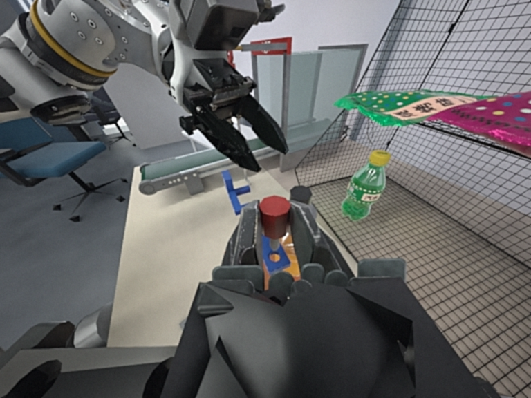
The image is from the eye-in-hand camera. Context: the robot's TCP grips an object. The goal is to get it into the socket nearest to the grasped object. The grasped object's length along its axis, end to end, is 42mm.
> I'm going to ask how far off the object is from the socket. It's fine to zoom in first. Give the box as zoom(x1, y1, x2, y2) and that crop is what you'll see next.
zoom(220, 200, 320, 300)
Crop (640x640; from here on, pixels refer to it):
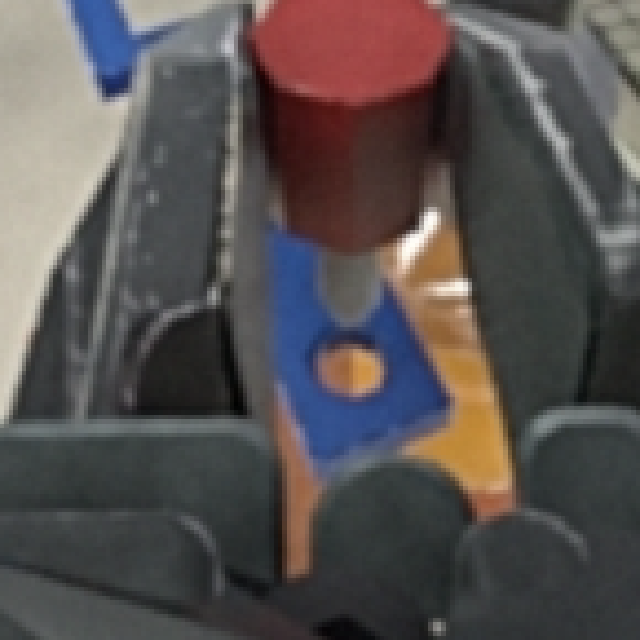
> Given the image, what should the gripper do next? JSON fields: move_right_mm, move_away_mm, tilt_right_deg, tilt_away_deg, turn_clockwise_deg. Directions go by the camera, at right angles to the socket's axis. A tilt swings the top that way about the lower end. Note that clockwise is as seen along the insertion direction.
{"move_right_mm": 0.2, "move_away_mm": 0.1, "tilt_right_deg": 0, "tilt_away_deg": -5, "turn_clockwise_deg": 0}
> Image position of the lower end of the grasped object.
[349, 311]
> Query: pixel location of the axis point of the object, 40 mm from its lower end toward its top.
[351, 47]
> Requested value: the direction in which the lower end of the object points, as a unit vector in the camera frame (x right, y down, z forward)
[0.03, 0.78, 0.62]
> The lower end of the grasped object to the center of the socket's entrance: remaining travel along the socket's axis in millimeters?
11 mm
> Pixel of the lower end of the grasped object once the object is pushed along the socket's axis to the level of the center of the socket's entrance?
[349, 358]
